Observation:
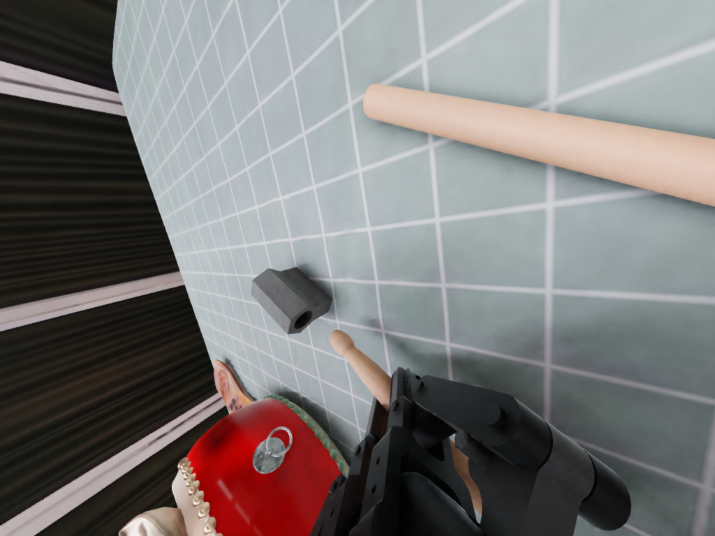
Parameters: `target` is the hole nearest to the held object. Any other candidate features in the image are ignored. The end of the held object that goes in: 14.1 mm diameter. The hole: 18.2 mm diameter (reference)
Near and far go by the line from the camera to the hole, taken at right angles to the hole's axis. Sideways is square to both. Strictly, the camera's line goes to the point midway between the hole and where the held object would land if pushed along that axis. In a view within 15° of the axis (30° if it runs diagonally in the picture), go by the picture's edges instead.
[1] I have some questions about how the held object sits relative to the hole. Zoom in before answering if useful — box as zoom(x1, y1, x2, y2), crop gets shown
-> zoom(260, 250, 390, 380)
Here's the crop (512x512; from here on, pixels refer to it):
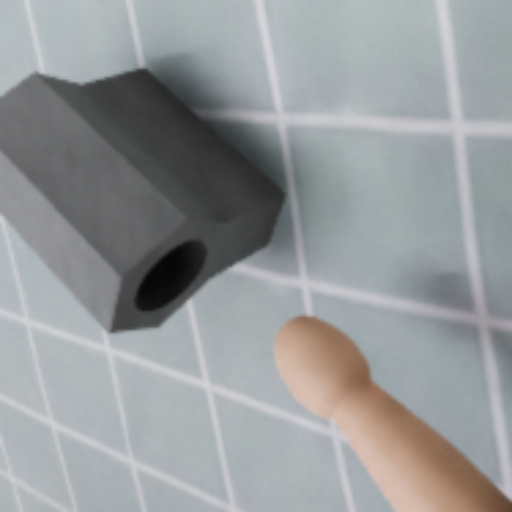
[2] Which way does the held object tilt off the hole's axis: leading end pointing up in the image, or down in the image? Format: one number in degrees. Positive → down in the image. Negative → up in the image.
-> -3
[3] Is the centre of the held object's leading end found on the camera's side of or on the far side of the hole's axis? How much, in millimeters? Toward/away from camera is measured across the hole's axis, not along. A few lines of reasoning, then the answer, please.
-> Leading end at (285, 327), hole at (172, 276)
Gap along the axis ≈ 28.6 mm
Pushed straight in, it lands at (186, 231)
Its miss has a component of 21.0 px towards the camera
Scale that way ≈ 2.27 px/mm
Offset = 21.0 / 2.27 = 9.3 mm
So: camera's side, 9.3 mm
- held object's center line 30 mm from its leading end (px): (400, 450)
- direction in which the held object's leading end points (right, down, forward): [-0.70, -0.58, 0.42]
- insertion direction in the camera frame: [-0.73, -0.54, 0.42]
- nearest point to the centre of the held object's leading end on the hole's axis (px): (266, 371)
